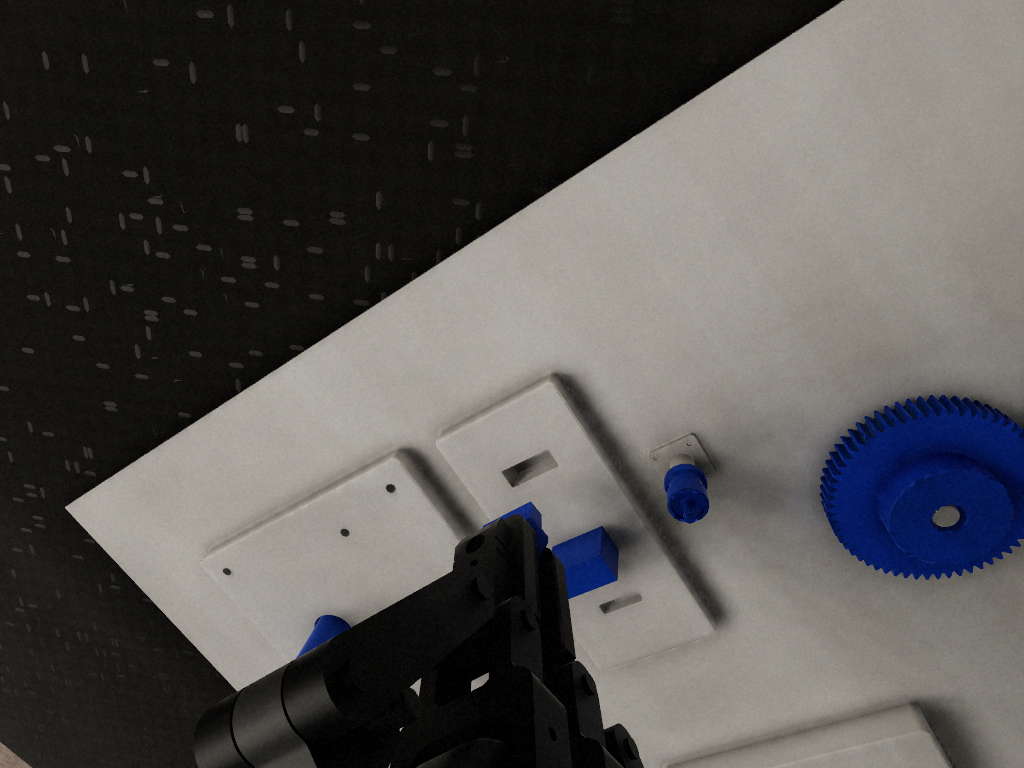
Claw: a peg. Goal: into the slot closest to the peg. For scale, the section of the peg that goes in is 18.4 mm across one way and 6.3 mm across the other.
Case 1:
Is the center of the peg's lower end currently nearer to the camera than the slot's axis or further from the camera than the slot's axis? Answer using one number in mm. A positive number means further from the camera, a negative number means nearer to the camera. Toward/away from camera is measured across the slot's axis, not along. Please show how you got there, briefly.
Leading end at (511, 520), slot at (530, 469)
Gap along the axis ≈ 24.5 mm
Pushed straight in, it lands at (524, 479)
Its miss has a component of 11.6 px further from the camera
Scale that way ≈ 2.43 px/mm
Offset = 11.6 / 2.43 = 4.8 mm
Answer: +4.8

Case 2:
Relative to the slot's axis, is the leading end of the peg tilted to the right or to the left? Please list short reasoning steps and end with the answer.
Leading end at (511, 520)
10 mm back along its center line: (510, 541)
If it were straight, that would be at (506, 539)
The difference has a component of 5.1 px to the right
At about 3.3 px/mm, that's 5.1 / 3.3 = 1.5 mm
Its back end leans asin(1.5 / 10) = 9° that way, so its leading end points to the left
Answer: left

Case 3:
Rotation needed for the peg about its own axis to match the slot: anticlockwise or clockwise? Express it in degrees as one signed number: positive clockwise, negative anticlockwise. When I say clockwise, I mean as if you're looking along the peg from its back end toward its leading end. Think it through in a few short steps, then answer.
Across its leading end, its midline runs from (488, 532) to (536, 507)
Matched to the slot, that would run from (488, 532) to (536, 508)
So it's rolled about 0°
Answer: 0
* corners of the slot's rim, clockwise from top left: (501, 471), (547, 449), (559, 466), (512, 488)
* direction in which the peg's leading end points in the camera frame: [0.03, -0.46, 0.89]
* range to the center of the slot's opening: 22.9 cm
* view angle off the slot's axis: 32°
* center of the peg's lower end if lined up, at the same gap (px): (518, 509)
